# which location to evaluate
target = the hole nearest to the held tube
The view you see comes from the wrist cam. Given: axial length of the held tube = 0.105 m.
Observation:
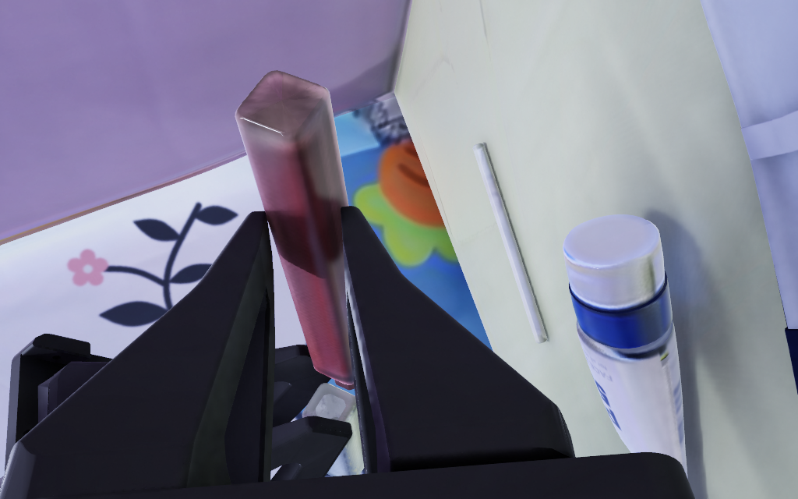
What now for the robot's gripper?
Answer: Shift the held tube 6.4 mm to the left and 5.5 mm nearer to the camera. Then guide it straight in.
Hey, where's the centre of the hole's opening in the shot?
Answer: (330, 407)
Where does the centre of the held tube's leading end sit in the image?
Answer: (348, 377)
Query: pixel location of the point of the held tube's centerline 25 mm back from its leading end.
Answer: (337, 334)
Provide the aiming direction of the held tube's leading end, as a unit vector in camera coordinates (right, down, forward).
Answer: [0.05, 0.53, 0.84]
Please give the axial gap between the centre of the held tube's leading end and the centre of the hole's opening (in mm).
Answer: 3.2
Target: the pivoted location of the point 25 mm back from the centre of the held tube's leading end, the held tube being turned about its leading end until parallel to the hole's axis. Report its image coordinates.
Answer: (337, 333)
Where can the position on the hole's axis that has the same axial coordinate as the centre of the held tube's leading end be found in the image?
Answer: (329, 402)
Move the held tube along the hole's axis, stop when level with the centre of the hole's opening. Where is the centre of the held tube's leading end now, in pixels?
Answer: (349, 382)
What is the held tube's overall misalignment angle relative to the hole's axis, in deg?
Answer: 1
